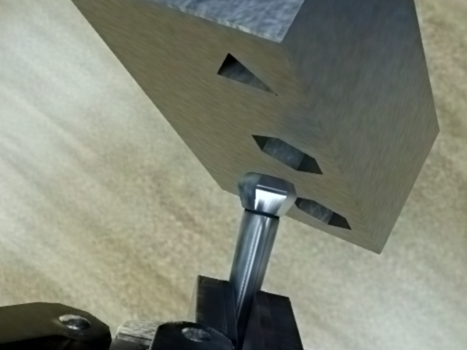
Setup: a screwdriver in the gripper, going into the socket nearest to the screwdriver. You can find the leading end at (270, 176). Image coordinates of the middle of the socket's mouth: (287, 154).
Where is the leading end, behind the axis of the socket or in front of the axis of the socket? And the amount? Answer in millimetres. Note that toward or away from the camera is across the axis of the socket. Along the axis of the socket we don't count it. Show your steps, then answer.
Leading end at (270, 176), socket at (287, 154)
Gap along the axis ≈ 6.9 mm
Pushed straight in, it lands at (286, 147)
Its miss has a component of 6.5 px toward the viewer
Scale that way ≈ 1.35 px/mm
Offset = 6.5 / 1.35 = 4.8 mm
Answer: 4.8 mm in front

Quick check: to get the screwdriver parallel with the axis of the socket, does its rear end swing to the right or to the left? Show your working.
Leading end at (270, 176)
20 mm back along its center line: (247, 274)
If it were straight, that would be at (224, 264)
The difference has a component of 25.1 px to the right
At about 5.09 px/mm, that's 25.1 / 5.09 = 4.9 mm
Its rear end leans asin(4.9 / 20) = 14° that way, so its leading end points to the left
Answer: Left

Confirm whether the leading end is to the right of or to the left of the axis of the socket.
Left

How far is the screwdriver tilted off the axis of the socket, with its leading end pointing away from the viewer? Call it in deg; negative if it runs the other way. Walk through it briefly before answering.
If it were straight, the screwdriver would be seen about 76° from end-on
It's seen about 86° from end-on
Its rear end leans 86 - 76 = 10° away from the viewer, so its leading end points toward the viewer
Answer: -10

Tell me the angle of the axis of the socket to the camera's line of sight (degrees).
74

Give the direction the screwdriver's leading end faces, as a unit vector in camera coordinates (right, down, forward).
[0.23, -0.97, 0.08]

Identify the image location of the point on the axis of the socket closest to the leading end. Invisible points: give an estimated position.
(272, 183)
